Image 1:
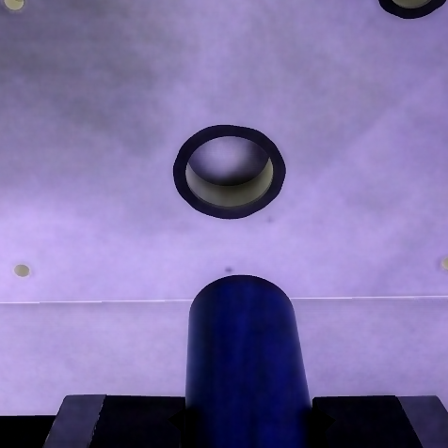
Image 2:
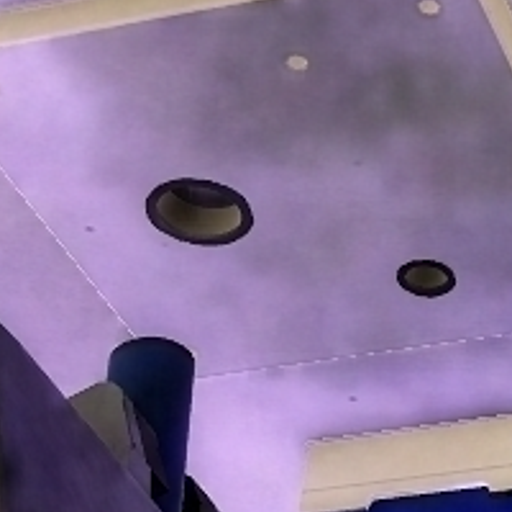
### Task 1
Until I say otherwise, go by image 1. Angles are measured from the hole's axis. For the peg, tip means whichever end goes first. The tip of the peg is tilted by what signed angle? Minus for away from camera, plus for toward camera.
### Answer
-7°
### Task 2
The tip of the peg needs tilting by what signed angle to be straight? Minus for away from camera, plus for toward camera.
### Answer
+7°
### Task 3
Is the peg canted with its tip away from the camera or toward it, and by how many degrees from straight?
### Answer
Tip away from the camera, 7°
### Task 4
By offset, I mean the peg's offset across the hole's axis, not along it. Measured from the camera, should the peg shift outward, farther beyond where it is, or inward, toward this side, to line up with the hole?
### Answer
Inward
